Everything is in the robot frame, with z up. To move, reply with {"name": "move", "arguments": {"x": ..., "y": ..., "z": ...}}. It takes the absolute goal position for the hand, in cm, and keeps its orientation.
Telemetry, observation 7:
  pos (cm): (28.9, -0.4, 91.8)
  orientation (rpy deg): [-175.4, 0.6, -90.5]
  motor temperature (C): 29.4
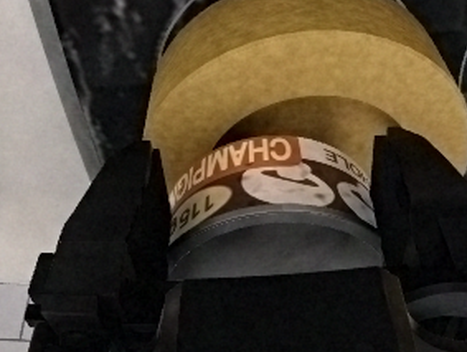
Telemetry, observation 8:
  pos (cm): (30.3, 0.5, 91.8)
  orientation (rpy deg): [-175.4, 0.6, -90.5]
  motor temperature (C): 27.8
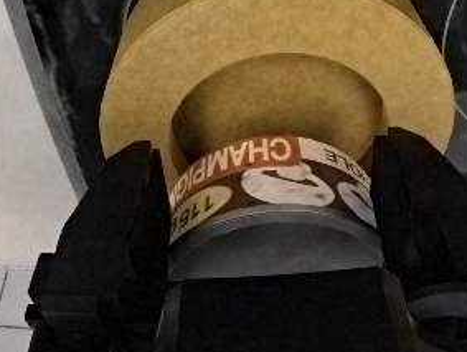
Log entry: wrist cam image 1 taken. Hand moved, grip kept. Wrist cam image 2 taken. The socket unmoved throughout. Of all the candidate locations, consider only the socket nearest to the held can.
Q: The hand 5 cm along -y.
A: {"name": "move", "arguments": {"x": 30.3, "y": -4.5, "z": 91.8}}

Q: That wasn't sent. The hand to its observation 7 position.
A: {"name": "move", "arguments": {"x": 28.9, "y": -0.4, "z": 91.8}}
